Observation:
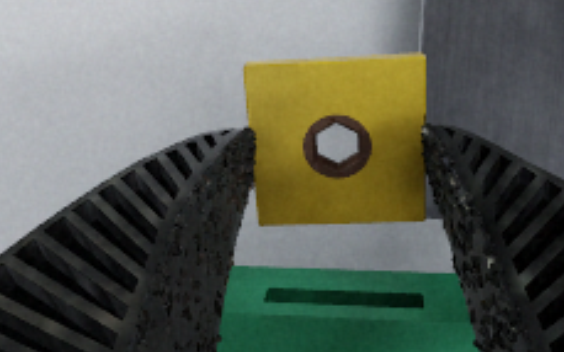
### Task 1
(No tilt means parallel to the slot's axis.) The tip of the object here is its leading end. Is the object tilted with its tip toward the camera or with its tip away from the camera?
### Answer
It's tilted 3° with its tip toward the camera.
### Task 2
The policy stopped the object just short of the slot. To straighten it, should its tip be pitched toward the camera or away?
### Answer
Its tip should be pitched away from the camera.
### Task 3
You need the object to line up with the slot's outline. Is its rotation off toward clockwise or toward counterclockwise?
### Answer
It's off toward counterclockwise.
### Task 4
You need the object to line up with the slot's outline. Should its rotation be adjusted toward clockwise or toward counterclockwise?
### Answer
It should be adjusted toward clockwise.
